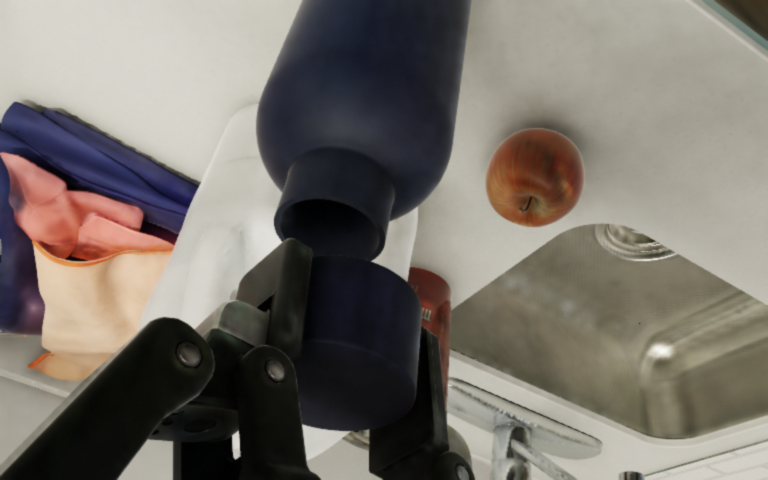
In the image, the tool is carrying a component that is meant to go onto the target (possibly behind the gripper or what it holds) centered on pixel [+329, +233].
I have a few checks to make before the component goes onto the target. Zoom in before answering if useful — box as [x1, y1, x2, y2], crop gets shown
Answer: [170, 70, 560, 460]
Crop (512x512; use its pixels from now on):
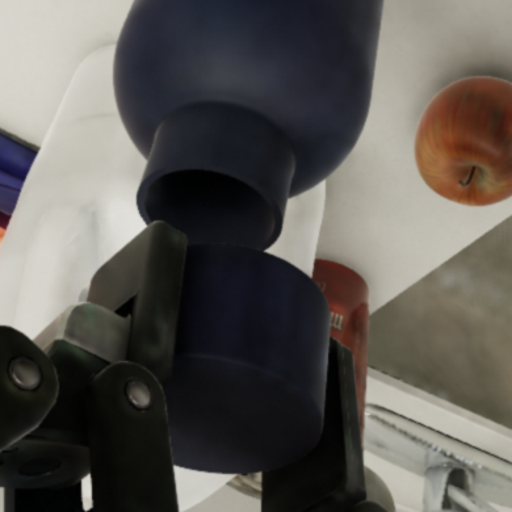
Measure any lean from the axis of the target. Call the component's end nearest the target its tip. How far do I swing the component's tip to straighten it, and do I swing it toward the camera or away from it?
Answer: 5°, toward the camera
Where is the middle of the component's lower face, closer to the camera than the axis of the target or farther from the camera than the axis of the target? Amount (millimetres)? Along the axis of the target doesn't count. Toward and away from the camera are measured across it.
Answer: Closer, 15.3 mm
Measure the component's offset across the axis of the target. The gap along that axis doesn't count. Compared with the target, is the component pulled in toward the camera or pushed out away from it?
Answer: Pulled in
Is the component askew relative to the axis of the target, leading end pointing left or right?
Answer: Left
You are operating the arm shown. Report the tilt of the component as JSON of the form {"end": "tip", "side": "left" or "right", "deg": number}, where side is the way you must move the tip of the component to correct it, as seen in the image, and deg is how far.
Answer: {"end": "tip", "side": "right", "deg": 2}
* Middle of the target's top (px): (209, 215)
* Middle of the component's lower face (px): (228, 309)
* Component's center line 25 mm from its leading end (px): (209, 415)
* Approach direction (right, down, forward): [0.15, -0.77, 0.62]
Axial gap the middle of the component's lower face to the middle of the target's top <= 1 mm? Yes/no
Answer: No
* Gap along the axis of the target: 34.6 mm
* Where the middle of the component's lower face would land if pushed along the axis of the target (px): (256, 185)
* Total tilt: 6 deg
